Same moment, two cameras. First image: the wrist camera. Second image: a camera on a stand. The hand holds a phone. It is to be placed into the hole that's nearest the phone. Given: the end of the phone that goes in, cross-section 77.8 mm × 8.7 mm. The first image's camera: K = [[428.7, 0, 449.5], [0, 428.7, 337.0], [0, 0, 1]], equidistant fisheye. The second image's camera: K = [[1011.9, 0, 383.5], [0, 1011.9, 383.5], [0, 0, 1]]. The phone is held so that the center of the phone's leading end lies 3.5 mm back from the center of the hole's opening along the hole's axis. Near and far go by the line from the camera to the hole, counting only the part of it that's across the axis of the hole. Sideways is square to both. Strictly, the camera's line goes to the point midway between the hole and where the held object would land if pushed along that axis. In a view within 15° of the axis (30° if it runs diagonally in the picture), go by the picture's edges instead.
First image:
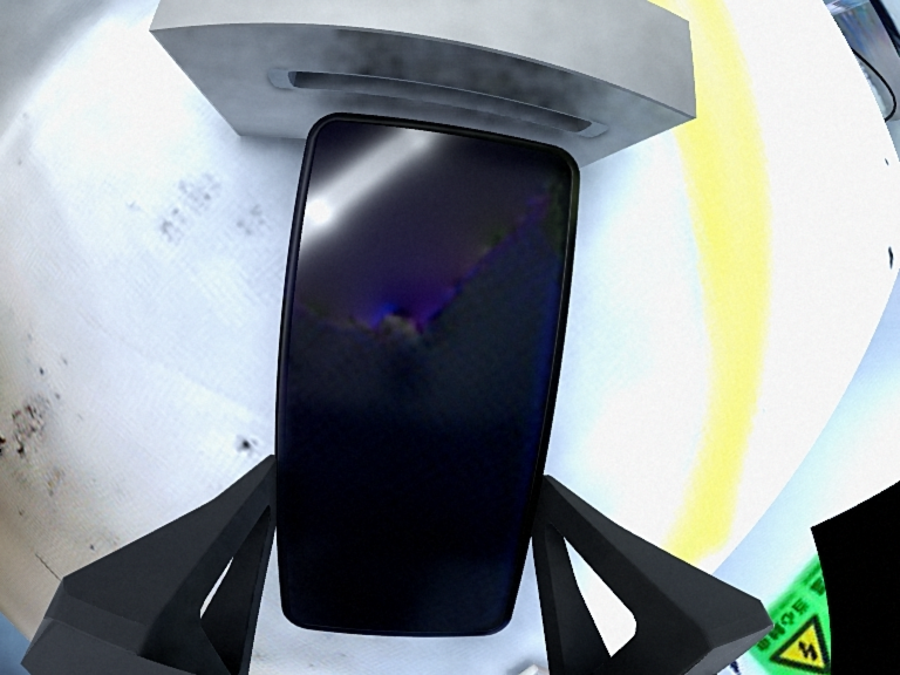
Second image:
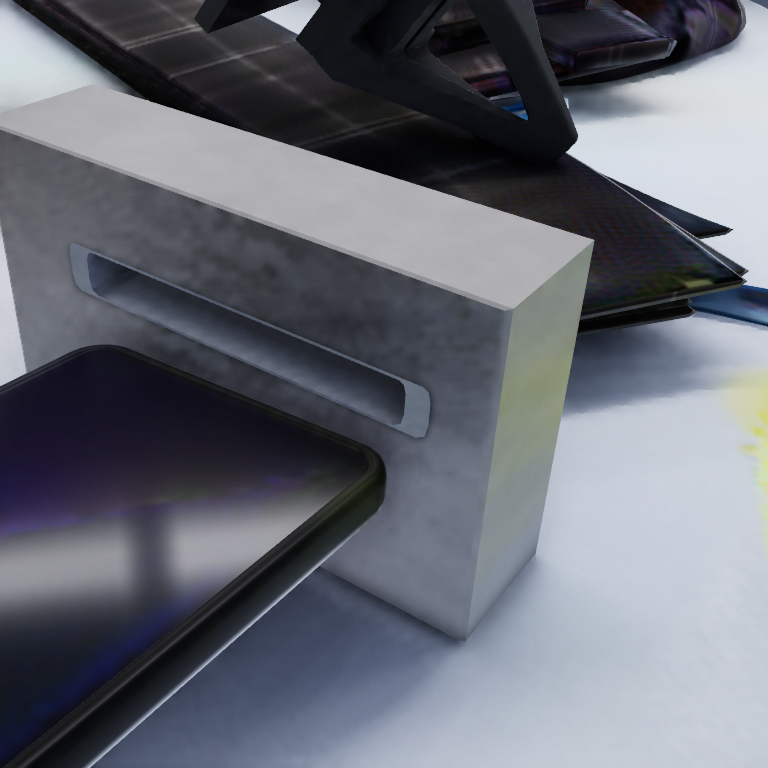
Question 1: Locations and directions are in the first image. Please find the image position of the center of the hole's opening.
(445, 95)
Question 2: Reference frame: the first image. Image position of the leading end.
(450, 128)
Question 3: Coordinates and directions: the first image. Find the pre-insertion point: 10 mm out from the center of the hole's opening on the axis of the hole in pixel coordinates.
(440, 131)
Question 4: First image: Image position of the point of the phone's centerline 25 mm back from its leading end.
(439, 212)
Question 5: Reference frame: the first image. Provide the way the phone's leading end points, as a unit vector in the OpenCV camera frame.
[0.12, -0.99, -0.07]
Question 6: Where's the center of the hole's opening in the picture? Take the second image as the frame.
(232, 333)
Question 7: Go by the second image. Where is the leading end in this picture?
(240, 407)
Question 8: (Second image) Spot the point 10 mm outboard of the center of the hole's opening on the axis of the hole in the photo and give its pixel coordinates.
(197, 355)
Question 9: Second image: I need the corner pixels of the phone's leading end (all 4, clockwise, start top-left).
(115, 338), (387, 448), (386, 487), (119, 373)
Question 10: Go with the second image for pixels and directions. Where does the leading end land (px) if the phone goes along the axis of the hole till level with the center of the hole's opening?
(252, 399)
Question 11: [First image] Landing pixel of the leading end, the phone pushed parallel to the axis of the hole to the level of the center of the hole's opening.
(451, 117)
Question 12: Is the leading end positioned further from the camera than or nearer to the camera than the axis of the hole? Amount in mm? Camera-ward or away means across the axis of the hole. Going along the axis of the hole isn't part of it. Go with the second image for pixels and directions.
6.5 mm further
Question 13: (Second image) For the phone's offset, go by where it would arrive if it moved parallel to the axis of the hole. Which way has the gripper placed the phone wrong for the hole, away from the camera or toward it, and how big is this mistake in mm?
Away from the camera, 6.5 mm.
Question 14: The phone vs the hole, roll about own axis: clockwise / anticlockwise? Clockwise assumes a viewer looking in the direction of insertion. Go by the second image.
anticlockwise
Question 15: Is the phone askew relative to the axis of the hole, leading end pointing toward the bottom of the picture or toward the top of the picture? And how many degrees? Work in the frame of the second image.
2° down
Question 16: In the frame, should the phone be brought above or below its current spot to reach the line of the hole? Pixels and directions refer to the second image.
Above
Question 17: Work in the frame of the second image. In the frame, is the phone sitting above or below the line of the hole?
Below
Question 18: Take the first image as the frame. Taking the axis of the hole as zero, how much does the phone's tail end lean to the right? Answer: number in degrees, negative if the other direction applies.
-1
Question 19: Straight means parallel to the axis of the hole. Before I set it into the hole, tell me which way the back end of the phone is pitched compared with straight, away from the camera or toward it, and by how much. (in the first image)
Toward the camera by 2°
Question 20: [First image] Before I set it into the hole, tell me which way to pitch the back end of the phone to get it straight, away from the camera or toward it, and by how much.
Away from the camera by 2°
